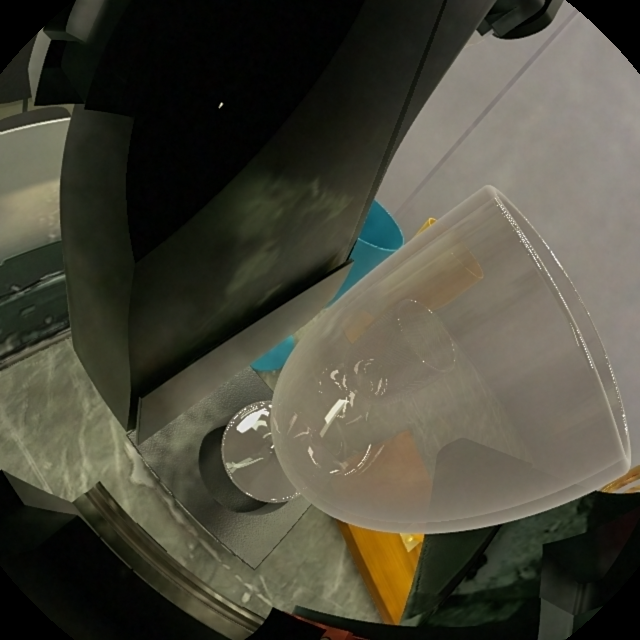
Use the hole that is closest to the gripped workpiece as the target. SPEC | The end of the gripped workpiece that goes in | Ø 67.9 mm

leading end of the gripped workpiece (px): (273, 451)
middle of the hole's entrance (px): (252, 462)
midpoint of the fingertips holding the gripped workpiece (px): (420, 366)
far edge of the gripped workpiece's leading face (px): (315, 432)
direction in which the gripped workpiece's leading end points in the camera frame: [-0.46, 0.49, 0.74]
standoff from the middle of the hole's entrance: 5.7 mm
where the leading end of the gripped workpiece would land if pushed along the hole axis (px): (270, 452)

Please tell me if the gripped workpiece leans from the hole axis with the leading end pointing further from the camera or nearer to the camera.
further

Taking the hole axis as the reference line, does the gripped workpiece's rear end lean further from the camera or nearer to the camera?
nearer

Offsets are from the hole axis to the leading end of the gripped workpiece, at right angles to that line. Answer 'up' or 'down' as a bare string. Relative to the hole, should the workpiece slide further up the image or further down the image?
down

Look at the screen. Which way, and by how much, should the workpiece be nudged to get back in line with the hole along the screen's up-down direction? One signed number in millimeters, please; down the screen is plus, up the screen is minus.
+1.9 mm

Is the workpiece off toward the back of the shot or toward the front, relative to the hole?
Toward the back

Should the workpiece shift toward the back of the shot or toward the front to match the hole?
Toward the front
